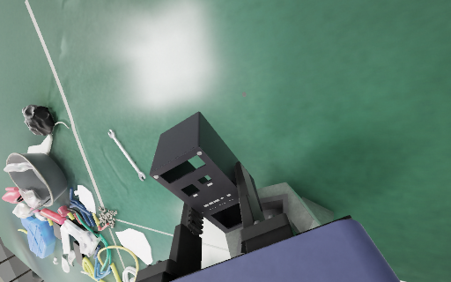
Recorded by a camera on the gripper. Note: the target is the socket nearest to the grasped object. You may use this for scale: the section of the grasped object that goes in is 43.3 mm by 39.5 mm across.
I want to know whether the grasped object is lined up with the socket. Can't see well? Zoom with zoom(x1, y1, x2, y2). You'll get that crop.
zoom(120, 102, 300, 282)
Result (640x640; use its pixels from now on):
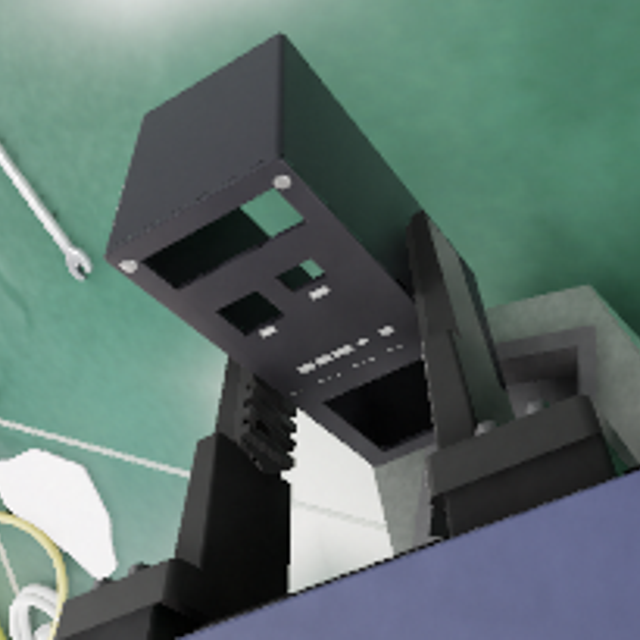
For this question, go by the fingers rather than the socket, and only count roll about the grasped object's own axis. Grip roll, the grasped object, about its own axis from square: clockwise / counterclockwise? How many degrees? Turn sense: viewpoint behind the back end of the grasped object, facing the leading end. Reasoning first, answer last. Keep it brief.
Across its leading end, its midline runs from (367, 393) to (493, 337)
Square in the fingers, that would run from (367, 392) to (493, 337)
So it's rolled about 0°
Final answer: 0°
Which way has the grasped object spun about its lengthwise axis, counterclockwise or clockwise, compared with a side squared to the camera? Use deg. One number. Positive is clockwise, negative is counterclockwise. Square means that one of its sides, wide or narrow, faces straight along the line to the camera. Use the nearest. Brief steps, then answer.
Across its leading end, its midline runs from (367, 393) to (493, 337)
Square to the camera, that would run from (378, 421) to (477, 312)
So it's rolled about 29° clockwise
Final answer: +29
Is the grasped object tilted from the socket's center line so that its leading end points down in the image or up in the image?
down
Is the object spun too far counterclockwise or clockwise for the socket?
Counterclockwise
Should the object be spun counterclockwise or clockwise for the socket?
Clockwise
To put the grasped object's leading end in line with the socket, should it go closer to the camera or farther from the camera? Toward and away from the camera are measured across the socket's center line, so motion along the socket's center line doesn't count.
closer
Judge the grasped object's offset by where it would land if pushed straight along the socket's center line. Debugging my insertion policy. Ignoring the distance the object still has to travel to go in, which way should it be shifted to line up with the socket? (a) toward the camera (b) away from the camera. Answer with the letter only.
a
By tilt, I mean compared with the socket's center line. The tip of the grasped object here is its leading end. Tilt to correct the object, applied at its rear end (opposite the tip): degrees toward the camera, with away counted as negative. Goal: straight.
-7°
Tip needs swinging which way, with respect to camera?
Toward the camera.
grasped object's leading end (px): (428, 366)
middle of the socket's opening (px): (505, 439)
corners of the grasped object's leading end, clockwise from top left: (360, 329), (476, 275), (514, 411), (374, 468)
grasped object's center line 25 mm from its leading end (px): (382, 319)
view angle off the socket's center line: 39°
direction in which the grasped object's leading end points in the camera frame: [0.51, 0.65, 0.56]
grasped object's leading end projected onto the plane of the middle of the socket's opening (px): (469, 397)
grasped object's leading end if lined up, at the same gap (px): (463, 406)
